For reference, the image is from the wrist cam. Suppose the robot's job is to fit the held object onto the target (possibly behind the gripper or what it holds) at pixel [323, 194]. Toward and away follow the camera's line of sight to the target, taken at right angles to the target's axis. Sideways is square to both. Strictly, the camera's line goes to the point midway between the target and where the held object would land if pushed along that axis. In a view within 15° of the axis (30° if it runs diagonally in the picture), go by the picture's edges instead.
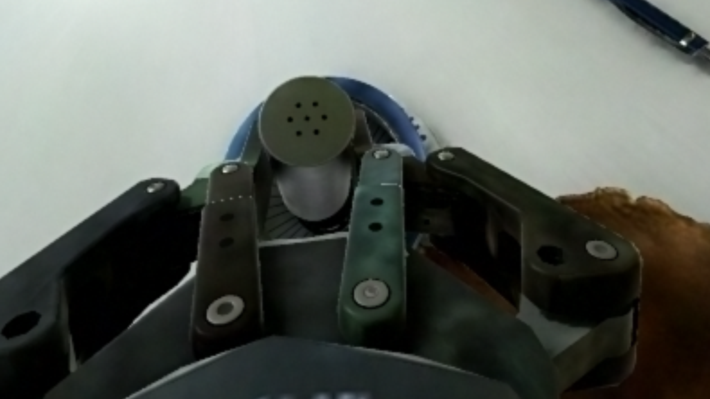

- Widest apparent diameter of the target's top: 69 px
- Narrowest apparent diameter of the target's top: 62 px
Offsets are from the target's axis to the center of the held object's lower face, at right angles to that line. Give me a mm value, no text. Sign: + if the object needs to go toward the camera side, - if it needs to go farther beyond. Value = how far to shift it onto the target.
4.1
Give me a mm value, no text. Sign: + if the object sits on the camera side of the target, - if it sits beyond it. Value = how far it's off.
-4.1
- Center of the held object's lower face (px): (315, 183)
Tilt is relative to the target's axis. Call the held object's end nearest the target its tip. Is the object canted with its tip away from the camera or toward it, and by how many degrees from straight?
Tip away from the camera, 7.7°
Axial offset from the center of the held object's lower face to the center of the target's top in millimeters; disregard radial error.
Hard to tell when looking along the axis: probably 0 to 22 mm. A look from the side would settle it.
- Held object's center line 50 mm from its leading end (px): (310, 147)
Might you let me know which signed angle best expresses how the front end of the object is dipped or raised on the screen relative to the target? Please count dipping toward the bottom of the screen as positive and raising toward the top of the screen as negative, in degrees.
+12.0°
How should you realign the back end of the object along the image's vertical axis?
Tilt it down
